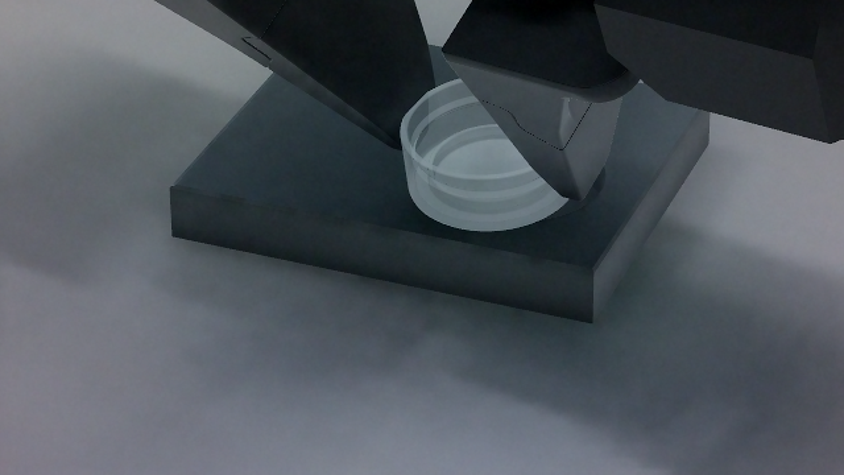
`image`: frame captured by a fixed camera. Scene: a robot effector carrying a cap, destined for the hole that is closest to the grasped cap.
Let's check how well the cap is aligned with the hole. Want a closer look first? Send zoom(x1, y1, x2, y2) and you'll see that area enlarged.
zoom(260, 30, 670, 440)
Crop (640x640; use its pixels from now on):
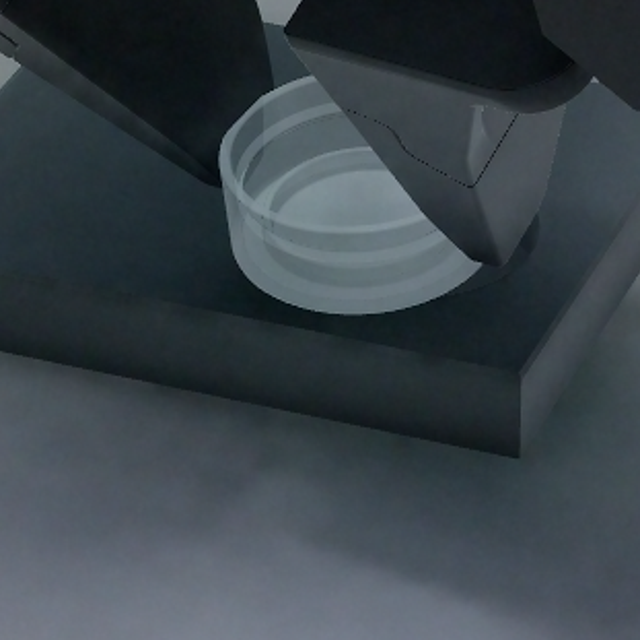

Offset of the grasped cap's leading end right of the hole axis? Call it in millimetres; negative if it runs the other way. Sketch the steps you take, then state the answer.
Leading end at [365, 235], hole at [394, 224]
Gap along the axis ≈ 3.7 mm
Pushed straight in, it lands at [365, 264]
Its miss has a component of 28.7 px left
Scale that way ≈ 9.07 px/mm
Offset = 28.7 / 9.07 = 3.2 mm
Answer: -3.2

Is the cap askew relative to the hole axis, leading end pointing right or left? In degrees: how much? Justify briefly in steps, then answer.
Leading end at [365, 235]
10 mm back along its center line: [359, 161]
If it were straight, that would be at [366, 155]
The difference has a component of 7.1 px left
At about 9.25 px/mm, that's 7.1 / 9.25 = 0.8 mm
Its rear end leans asin(0.8 / 10) = 5° that way, so its leading end points right
Answer: right, 5°

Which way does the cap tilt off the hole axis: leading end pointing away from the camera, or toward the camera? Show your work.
Leading end at [365, 235]
10 mm back along its center line: [359, 161]
If it were straight, that would be at [366, 155]
The difference has a component of 5.1 px toward the camera
At about 4.6 px/mm, that's 5.1 / 4.6 = 1.1 mm
Its rear end leans asin(1.1 / 10) = 6° that way, so its leading end points away from the camera
Answer: away

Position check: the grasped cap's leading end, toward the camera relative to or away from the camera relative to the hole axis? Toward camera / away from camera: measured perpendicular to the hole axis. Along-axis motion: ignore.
toward
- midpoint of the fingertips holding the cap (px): [359, 198]
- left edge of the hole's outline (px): [248, 223]
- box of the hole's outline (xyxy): [249, 152, 540, 300]
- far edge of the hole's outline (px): [394, 152]
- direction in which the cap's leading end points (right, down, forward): [0.08, 0.79, 0.61]
